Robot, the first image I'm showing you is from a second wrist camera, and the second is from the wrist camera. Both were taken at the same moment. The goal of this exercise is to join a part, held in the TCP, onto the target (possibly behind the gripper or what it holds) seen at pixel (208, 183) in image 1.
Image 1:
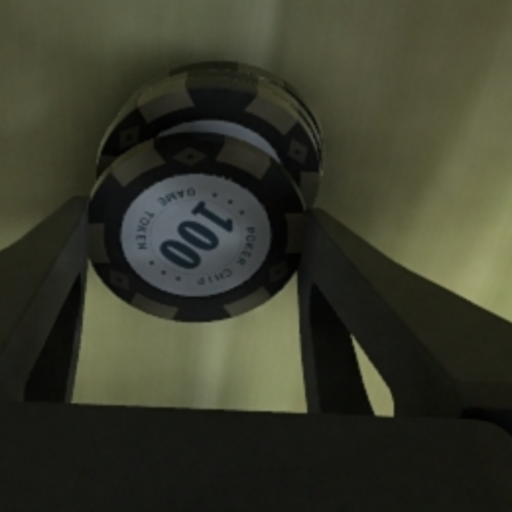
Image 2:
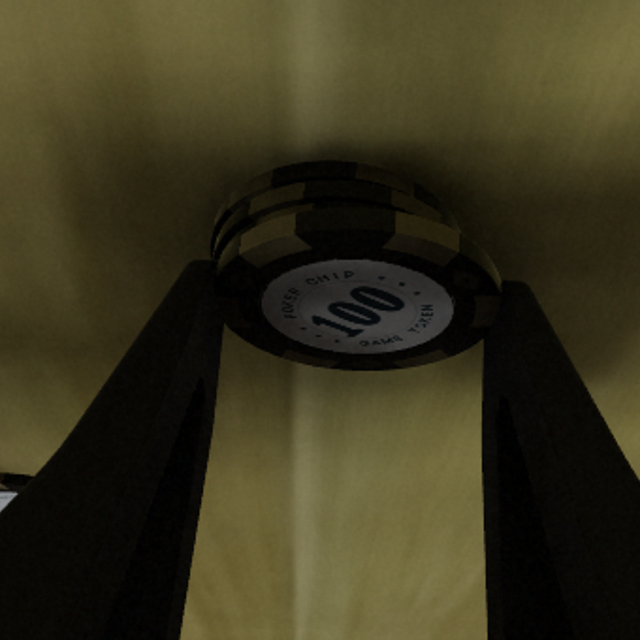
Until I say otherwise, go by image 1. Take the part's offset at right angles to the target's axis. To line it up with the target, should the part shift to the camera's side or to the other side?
the camera's side
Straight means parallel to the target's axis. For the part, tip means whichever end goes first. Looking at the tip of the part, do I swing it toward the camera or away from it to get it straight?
Toward
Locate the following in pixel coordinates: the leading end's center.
(195, 227)
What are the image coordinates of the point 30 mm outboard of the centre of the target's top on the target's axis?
(212, 303)
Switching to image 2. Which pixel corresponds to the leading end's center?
(358, 292)
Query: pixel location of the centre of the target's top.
(345, 306)
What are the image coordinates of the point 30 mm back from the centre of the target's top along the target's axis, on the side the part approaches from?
(332, 499)
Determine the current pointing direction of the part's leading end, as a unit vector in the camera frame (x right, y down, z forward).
[0.02, -0.84, 0.54]
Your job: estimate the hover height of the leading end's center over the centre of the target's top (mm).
3
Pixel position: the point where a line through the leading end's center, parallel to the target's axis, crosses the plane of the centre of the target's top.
(359, 275)
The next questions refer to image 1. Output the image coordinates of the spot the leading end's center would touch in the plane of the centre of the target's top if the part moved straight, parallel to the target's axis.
(195, 217)
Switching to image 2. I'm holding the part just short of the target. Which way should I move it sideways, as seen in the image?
Left.
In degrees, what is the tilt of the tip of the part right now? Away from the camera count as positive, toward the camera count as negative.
-5°
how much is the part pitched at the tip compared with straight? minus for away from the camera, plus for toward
+5°
